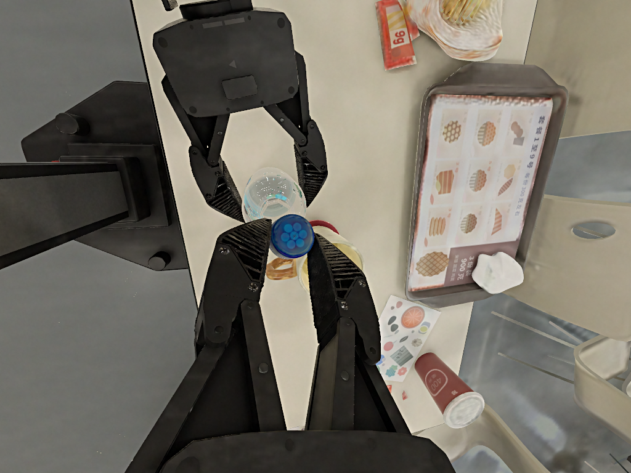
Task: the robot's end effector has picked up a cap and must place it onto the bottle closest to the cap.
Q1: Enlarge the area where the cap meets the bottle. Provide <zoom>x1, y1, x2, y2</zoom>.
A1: <zoom>240, 180, 340, 280</zoom>
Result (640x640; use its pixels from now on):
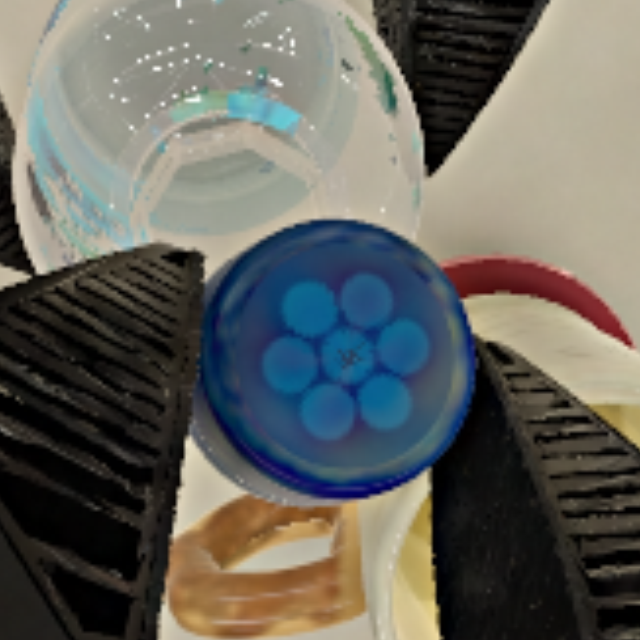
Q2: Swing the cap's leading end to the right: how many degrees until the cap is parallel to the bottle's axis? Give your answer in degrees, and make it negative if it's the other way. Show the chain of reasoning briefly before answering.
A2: Leading end at [307, 371]
10 mm back along its center line: [330, 362]
If it were straight, that would be at [316, 399]
The difference has a component of 16.8 px to the right
At about 9.16 px/mm, that's 16.8 / 9.16 = 1.8 mm
Its rear end leans asin(1.8 / 10) = 10° that way, so its leading end points to the left
Answer: +10
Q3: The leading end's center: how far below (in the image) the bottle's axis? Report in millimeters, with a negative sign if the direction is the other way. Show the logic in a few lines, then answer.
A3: Leading end at [307, 371], bottle at [237, 238]
Gap along the axis ≈ 19.8 mm
Pushed straight on, it lands at [292, 324]
Its miss has a component of 88.5 px toward the bottom of the picture
Scale that way ≈ 7.68 px/mm
Offset = 88.5 / 7.68 = 11.5 mm
Answer: +11.5
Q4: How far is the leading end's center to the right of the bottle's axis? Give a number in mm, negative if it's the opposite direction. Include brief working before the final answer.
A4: Leading end at [307, 371], bottle at [237, 238]
Gap along the axis ≈ 19.8 mm
Pushed straight on, it lands at [292, 324]
Its miss has a component of 51.9 px to the right
Scale that way ≈ 7.99 px/mm
Offset = 51.9 / 7.99 = 6.5 mm
Answer: +6.5
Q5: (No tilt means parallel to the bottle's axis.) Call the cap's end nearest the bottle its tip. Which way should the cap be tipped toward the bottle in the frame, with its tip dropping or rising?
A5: rising
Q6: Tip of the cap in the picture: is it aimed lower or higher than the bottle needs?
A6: lower
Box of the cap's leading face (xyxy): [171, 238, 434, 507]
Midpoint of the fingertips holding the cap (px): [320, 314]
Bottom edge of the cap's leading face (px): [327, 505]
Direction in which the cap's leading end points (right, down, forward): [-0.36, 0.11, 0.93]
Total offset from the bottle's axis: 13.2 mm
